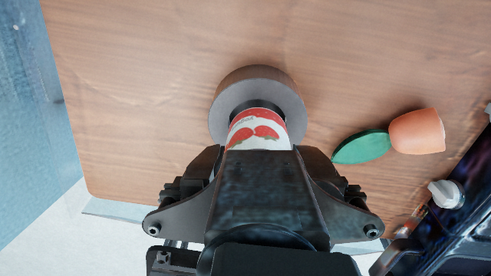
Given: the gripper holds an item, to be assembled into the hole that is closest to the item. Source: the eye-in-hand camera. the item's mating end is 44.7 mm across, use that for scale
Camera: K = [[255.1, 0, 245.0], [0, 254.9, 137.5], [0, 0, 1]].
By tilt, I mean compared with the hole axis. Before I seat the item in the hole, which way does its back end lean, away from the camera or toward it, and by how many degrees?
Toward the camera, by 4.8 degrees.
